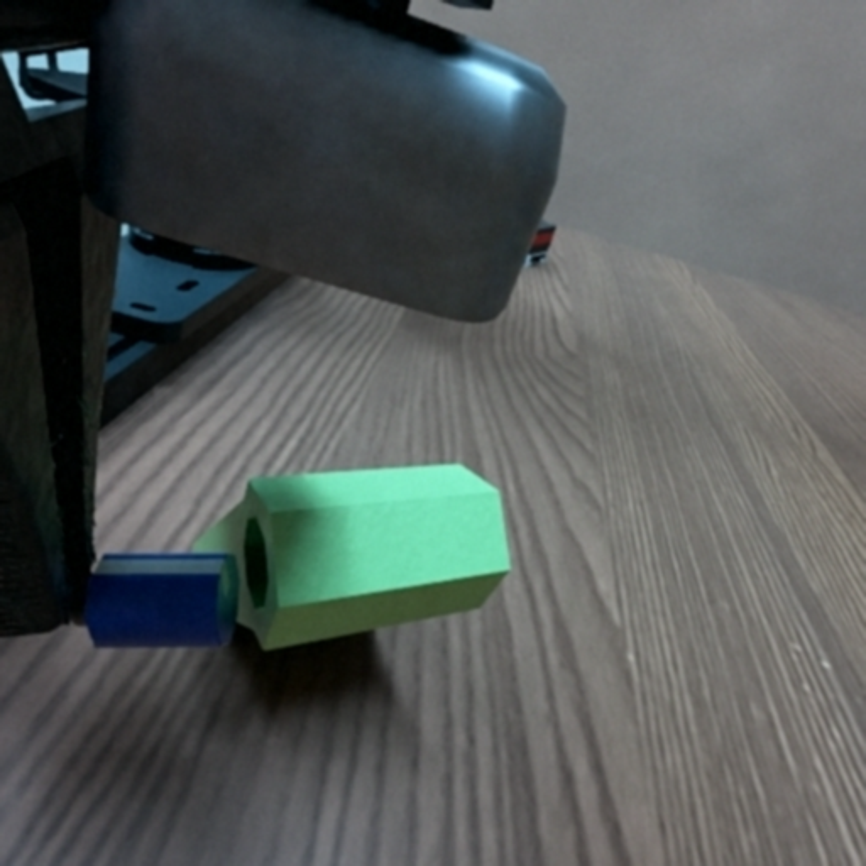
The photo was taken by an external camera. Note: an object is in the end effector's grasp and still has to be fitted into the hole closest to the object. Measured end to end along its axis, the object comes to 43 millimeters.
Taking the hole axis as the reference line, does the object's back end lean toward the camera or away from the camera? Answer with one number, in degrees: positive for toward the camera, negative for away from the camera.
-25
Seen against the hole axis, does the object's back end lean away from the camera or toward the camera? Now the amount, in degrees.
25 degrees away
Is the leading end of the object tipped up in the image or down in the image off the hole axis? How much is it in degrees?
8 degrees down
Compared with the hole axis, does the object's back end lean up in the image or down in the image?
up
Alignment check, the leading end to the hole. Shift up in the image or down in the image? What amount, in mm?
6.1 mm up
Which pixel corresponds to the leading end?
(228, 598)
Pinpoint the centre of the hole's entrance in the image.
(255, 562)
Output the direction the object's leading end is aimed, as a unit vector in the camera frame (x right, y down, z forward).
[1.00, 0.01, 0.06]
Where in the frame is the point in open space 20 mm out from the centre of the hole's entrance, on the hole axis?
(144, 576)
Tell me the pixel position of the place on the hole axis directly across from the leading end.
(227, 566)
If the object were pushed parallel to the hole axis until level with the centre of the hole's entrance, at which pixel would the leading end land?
(257, 594)
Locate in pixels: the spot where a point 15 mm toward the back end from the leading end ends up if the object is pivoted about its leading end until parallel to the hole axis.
(143, 611)
